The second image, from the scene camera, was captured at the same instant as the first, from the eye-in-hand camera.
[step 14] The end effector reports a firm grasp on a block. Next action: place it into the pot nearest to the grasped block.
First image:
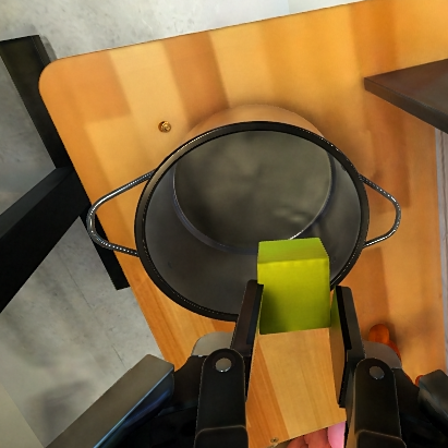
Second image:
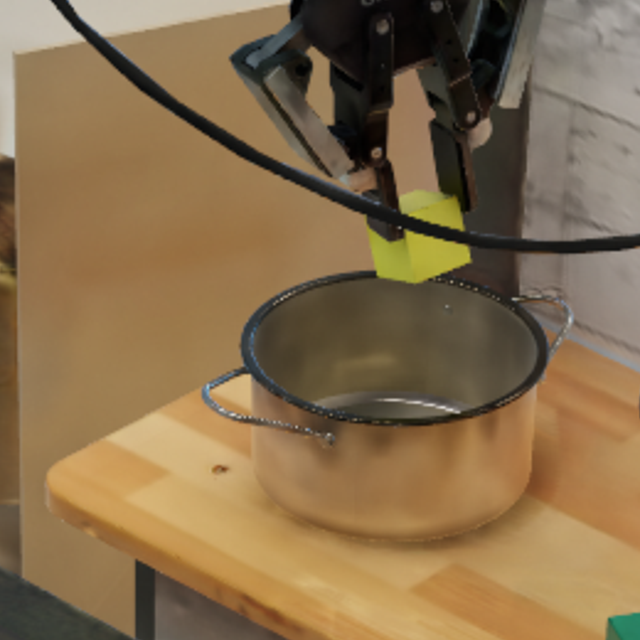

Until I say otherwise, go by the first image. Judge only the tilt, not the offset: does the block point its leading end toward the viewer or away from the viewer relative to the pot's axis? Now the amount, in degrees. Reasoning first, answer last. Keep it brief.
If it were straight, the block would be seen about 40° from end-on
It's seen about 21° from end-on
Its back end leans 40 - 21 = 19° toward the viewer, so its leading end points away from the viewer
Answer: 19° away

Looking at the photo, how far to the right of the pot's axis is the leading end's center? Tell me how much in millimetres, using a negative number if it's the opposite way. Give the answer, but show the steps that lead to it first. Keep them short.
Leading end at [290, 268], pot at [259, 232]
Gap along the axis ≈ 31.5 mm
Pushed straight in, it lands at [283, 231]
Its miss has a component of 24.5 px to the right
Scale that way ≈ 1.8 px/mm
Offset = 24.5 / 1.8 = 13.6 mm
Answer: 13.6

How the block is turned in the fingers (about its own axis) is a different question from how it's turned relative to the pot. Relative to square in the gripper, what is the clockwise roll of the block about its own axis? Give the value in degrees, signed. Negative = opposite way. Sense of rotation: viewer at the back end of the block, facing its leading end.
-8

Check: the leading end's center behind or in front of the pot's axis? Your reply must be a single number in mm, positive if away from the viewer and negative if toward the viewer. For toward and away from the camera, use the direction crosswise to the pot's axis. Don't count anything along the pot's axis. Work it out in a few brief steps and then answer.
The first image: leading end at [290, 268], pot at [259, 232]
The second image: leading end at [424, 269], pot at [395, 343]
Let g be the gap along the axis, d the offset away from the first image's camera, and s the offset to the right in the first image
s ≈ 13.6 mm
In the first image it looks 18.5 mm out along the axis: 0.56 g + 0.83 d - 0.05 s = 18.5
In the second image it looks 31.2 mm out along the axis: 0.87 g - 0.37 d + 0.33 s = 31.2
Solving: g = 31.5 mm, d = 1.9 mm
Answer: 1.9
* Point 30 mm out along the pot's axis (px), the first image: [261, 268]
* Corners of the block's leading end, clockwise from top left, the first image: [258, 241], [319, 237], [320, 295], [260, 301]
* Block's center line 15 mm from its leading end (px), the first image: [292, 281]
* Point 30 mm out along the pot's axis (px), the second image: [396, 281]
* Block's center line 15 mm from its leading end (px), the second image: [416, 235]
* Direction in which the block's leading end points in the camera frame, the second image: [0.20, 0.94, 0.27]
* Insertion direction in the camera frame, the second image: [-0.03, 0.87, 0.49]
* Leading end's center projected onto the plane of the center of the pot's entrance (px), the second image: [422, 335]

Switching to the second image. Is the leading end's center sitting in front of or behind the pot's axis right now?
Behind
